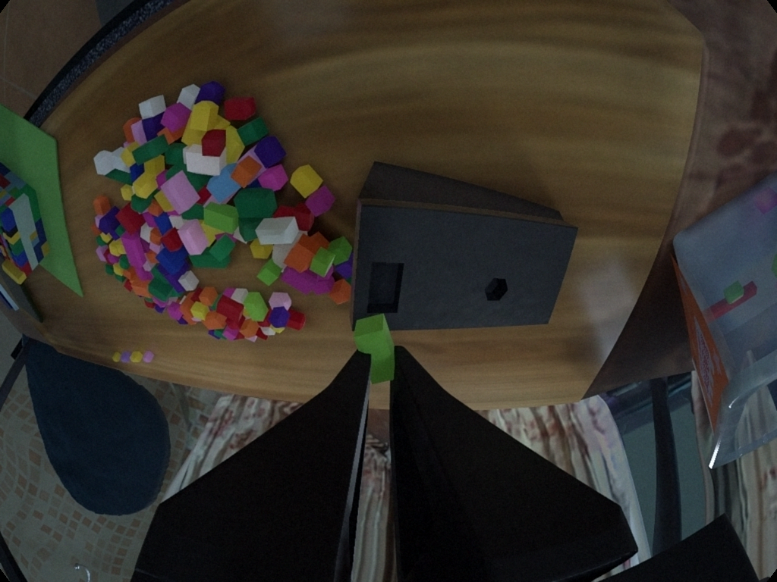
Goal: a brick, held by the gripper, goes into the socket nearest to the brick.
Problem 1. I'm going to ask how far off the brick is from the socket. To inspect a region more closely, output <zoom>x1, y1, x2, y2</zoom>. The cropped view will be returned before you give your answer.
<zoom>270, 220, 450, 400</zoom>
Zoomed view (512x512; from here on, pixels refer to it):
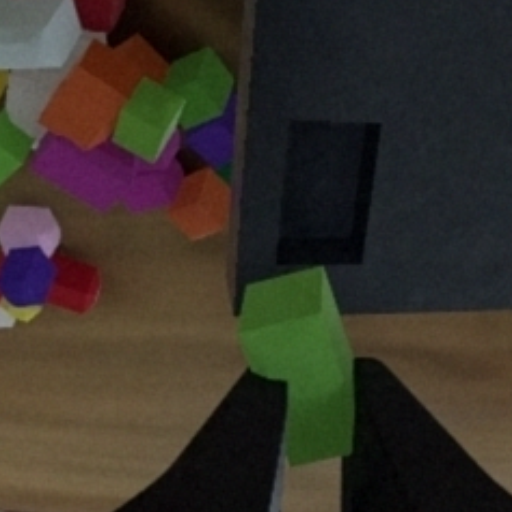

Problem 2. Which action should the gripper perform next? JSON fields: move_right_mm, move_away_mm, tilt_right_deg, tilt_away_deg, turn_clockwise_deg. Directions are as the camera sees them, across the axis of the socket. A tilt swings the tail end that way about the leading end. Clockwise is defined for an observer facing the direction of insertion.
{"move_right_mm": 7.4, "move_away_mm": -4.5, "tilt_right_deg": 10, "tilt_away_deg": 9, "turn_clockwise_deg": 22}

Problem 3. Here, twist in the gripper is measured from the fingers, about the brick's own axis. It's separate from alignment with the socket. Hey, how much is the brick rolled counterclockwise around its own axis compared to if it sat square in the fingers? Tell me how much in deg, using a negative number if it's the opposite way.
21

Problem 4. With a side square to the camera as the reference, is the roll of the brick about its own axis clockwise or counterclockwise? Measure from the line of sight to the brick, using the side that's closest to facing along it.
counterclockwise
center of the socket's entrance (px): (327, 196)
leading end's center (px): (308, 342)
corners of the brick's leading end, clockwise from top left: (246, 285), (322, 265), (366, 396), (294, 412)
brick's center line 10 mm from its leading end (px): (304, 396)
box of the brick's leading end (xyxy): [246, 265, 366, 412]
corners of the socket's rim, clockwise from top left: (288, 120), (381, 122), (362, 264), (275, 265)
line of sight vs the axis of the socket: 29 deg
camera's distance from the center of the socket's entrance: 11.1 cm
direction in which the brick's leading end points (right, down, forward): [0.01, -0.38, 0.93]

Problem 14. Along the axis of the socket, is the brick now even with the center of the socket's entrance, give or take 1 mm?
no
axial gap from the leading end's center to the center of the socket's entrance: 19.9 mm
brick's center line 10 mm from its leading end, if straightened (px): (326, 403)
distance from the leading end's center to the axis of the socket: 8.7 mm
